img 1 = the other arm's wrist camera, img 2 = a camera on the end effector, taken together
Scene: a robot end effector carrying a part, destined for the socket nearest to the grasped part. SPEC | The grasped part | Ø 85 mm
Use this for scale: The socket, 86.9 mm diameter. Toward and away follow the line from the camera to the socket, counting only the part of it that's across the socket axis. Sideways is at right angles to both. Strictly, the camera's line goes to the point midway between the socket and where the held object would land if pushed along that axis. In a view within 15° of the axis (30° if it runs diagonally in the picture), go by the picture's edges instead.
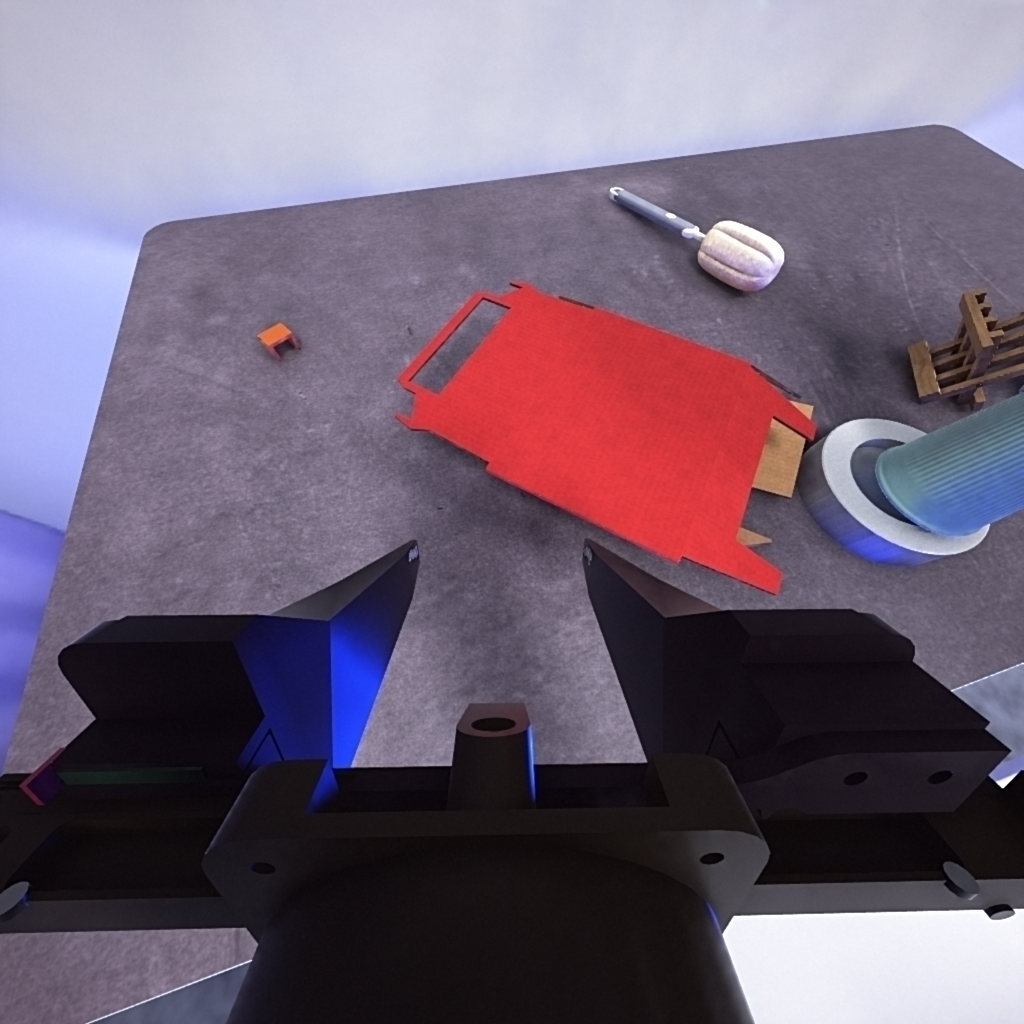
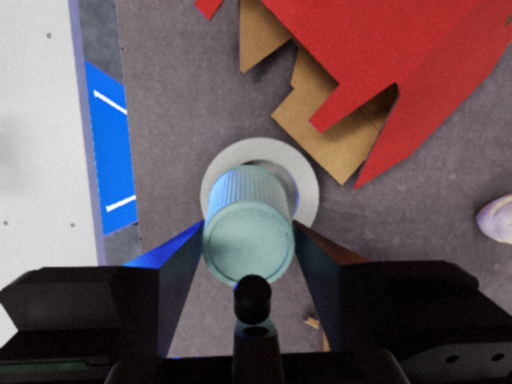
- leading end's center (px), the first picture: (927, 489)
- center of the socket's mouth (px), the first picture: (904, 480)
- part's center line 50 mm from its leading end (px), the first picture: (1005, 454)
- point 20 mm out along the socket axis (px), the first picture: (928, 467)
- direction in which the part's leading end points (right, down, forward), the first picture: [-0.07, 0.44, 0.90]
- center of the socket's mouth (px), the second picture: (260, 198)
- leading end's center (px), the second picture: (248, 204)
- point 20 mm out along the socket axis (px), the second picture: (261, 201)
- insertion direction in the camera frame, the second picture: [-0.04, -0.11, 0.99]
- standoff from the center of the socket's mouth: 5 mm
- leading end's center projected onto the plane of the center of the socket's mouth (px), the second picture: (248, 203)
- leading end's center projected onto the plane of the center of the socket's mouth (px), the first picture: (920, 492)
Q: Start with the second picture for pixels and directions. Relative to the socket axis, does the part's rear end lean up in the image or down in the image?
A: down
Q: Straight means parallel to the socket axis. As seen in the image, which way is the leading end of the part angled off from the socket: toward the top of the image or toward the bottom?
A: top
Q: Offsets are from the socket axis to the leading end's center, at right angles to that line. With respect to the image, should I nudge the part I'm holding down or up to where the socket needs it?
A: up
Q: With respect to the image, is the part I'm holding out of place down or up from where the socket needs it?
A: down
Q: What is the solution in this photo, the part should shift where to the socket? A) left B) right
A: B
